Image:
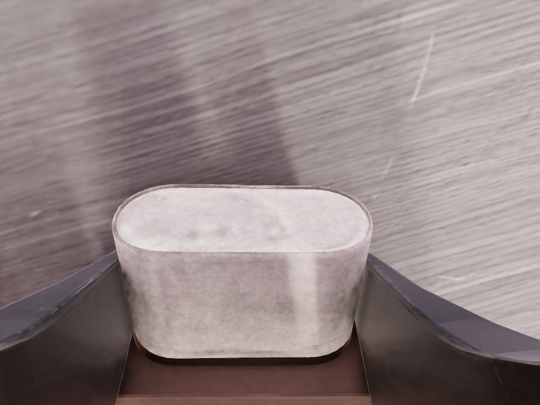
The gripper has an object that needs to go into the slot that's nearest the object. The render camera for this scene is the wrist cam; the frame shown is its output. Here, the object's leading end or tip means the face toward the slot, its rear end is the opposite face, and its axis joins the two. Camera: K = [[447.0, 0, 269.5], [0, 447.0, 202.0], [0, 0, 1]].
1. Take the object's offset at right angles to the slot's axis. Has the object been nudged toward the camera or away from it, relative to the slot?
Toward it
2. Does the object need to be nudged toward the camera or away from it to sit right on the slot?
Away from it
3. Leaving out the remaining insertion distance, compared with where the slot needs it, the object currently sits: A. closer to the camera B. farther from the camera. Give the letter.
A
